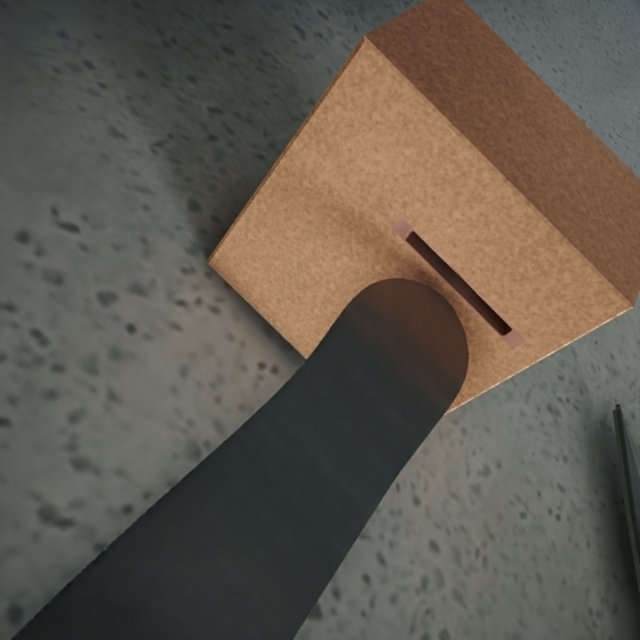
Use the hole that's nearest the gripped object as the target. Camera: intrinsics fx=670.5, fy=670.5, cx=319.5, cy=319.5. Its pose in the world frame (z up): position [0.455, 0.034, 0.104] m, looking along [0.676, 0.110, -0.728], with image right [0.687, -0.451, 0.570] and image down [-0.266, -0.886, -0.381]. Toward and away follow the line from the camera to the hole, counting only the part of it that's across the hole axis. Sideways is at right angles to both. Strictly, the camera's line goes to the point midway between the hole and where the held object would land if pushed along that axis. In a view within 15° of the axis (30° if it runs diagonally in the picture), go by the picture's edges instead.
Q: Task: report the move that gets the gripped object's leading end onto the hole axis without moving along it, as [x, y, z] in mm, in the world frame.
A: [-0.2, 0.5, 3.2]

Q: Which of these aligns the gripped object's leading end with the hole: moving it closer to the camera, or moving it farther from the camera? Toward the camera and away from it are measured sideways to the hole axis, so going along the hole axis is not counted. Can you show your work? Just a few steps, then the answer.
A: Leading end at (444, 299), hole at (458, 283)
Gap along the axis ≈ 3.0 mm
Pushed straight in, it lands at (449, 291)
Its miss has a component of 11.6 px farther from the camera
Scale that way ≈ 3.66 px/mm
Offset = 11.6 / 3.66 = 3.2 mm
Answer: closer

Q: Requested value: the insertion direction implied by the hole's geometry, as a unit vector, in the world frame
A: [0.94, 0.33, 0.00]

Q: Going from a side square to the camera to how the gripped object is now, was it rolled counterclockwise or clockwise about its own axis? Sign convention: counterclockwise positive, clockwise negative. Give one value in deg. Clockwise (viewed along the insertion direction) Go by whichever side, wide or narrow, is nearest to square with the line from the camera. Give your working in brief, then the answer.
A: Across its leading end, its midline runs from (426, 281) to (461, 316)
Square to the camera, that would run from (424, 283) to (464, 314)
So it's rolled about 11° clockwise
Answer: -11

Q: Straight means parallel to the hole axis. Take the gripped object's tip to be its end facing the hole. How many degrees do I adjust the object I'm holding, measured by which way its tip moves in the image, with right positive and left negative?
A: -2°

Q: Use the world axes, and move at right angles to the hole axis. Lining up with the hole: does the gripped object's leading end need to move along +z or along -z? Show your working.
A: Move right ≈ 0.6 mm, along [0.31, -0.89, 0.34]
Move farther from the camera ≈ -3.2 mm, along [0.11, -0.32, -0.94]
z: 0.6 × 0.34 + -3.2 × -0.94 = 3.2 mm
Answer: +z

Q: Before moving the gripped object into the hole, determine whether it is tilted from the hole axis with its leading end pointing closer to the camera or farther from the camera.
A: closer
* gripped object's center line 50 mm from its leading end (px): (319, 459)
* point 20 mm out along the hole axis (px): (421, 336)
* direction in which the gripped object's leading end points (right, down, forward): [0.54, -0.56, 0.63]
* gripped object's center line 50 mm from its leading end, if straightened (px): (331, 457)
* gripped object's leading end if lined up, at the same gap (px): (453, 291)
